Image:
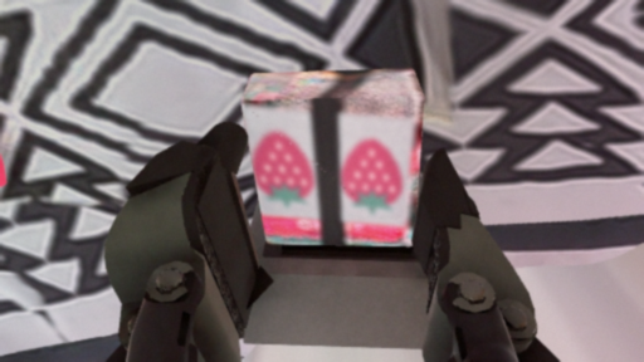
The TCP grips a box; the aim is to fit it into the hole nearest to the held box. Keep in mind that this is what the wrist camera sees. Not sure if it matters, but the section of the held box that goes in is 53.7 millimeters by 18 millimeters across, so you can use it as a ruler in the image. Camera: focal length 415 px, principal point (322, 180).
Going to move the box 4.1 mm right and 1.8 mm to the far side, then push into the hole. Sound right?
No. Tilt the box's back end 8° to the far side, pivoting on its leading end. Then make that move, and guide it straight in.
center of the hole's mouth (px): (349, 240)
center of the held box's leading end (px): (339, 228)
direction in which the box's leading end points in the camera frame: [-0.01, 0.79, 0.62]
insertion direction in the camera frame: [-0.03, 0.87, 0.50]
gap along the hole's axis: 6.7 mm
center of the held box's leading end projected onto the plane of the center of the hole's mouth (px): (338, 242)
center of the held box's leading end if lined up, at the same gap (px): (350, 226)
